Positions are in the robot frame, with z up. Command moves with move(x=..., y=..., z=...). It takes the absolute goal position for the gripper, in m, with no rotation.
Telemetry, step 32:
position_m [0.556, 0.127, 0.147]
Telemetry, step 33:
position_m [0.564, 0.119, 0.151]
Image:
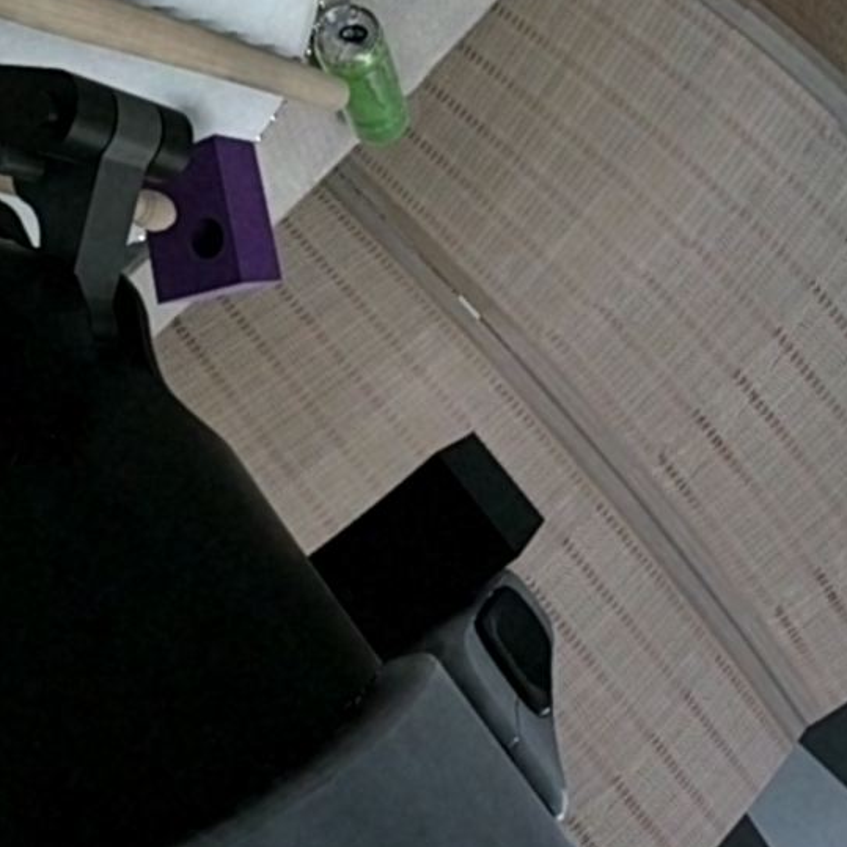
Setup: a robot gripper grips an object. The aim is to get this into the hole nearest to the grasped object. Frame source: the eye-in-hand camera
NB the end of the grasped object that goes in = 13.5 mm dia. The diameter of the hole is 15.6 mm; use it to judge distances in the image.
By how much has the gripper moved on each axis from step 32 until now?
[0.008, -0.008, 0.004]
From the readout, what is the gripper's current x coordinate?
0.564
